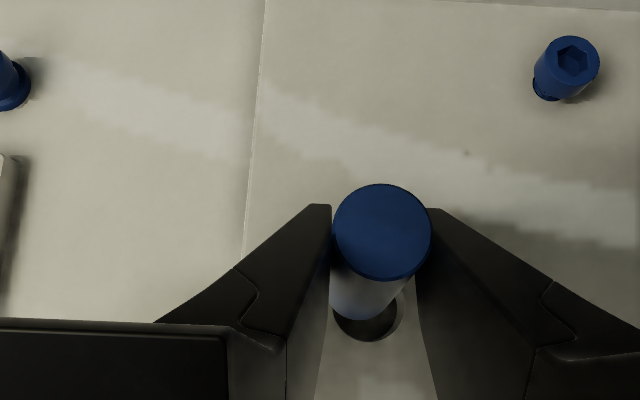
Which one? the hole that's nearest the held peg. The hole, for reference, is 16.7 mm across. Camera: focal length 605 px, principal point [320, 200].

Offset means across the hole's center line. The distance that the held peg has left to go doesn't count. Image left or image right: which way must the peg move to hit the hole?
Image right
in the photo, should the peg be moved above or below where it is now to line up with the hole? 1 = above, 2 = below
2
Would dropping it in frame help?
Yes
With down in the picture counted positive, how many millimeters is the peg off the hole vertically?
-4.2 mm
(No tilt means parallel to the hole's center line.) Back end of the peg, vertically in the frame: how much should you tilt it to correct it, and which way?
4.9°, down
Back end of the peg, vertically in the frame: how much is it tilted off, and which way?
4.9°, up
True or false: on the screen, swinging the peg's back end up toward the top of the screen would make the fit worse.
True
